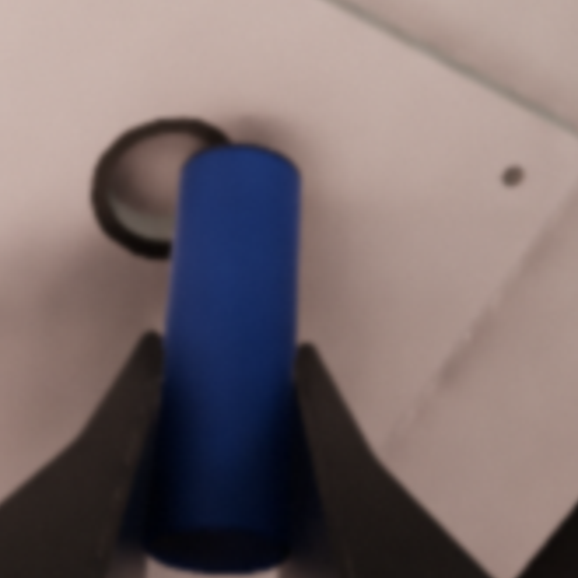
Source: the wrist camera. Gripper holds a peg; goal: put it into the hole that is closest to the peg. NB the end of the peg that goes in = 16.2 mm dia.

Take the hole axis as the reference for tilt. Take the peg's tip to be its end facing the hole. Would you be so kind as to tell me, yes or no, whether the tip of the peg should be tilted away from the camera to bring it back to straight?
Yes
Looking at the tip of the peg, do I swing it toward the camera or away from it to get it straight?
Away
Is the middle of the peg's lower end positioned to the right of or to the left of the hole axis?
right
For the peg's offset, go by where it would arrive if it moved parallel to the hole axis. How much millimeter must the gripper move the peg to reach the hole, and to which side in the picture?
9.6 mm to the left
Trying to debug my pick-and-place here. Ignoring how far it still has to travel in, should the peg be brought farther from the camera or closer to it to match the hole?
Farther
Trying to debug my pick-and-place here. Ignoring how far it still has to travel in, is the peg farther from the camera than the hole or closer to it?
Closer
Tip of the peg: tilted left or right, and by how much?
Right by 19.2°
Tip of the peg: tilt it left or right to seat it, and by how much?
Left by 19.2°
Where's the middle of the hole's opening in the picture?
(170, 189)
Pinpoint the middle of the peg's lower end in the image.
(240, 176)
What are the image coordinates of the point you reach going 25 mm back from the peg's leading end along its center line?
(230, 346)
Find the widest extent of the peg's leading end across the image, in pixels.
122
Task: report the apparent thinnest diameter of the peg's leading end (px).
69
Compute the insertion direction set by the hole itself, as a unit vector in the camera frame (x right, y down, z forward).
[-0.19, -0.44, 0.88]
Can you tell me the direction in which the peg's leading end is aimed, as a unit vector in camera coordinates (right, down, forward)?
[0.04, -0.82, 0.58]
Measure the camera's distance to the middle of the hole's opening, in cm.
16.8 cm
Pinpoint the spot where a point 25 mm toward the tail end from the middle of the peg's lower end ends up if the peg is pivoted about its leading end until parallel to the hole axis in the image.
(280, 274)
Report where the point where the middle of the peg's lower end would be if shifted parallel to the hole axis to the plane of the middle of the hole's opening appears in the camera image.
(231, 152)
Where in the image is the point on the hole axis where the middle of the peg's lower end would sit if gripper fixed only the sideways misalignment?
(177, 214)
